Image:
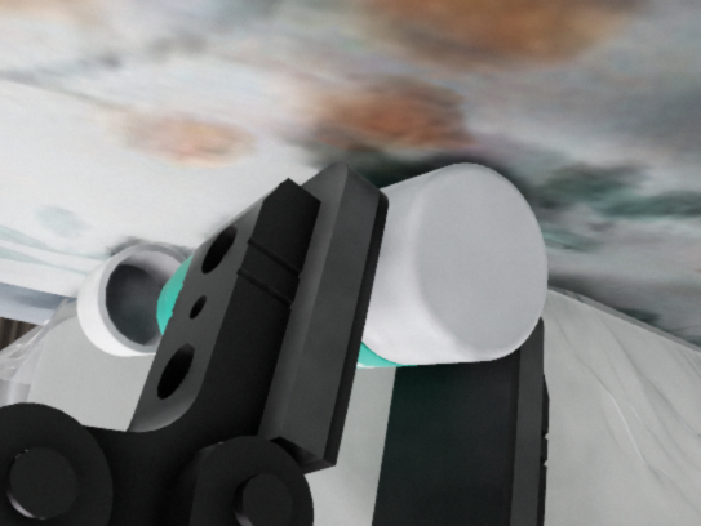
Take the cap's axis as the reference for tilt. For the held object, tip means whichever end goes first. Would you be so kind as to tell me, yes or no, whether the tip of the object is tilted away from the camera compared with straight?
No
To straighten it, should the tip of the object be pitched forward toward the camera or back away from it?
The tip should be pitched back away from the camera.
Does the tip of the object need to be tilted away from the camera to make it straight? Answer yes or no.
yes
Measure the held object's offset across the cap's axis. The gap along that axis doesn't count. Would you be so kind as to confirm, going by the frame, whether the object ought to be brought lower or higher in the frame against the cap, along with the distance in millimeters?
Higher, 5.8 mm
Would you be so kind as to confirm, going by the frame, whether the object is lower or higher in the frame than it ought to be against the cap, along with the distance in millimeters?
Lower, 5.8 mm
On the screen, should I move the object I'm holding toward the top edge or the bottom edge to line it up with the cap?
top
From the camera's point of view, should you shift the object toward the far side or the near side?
The near side
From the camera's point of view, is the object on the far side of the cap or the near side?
The far side
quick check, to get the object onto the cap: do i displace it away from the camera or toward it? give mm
toward the camera, 4.9 mm
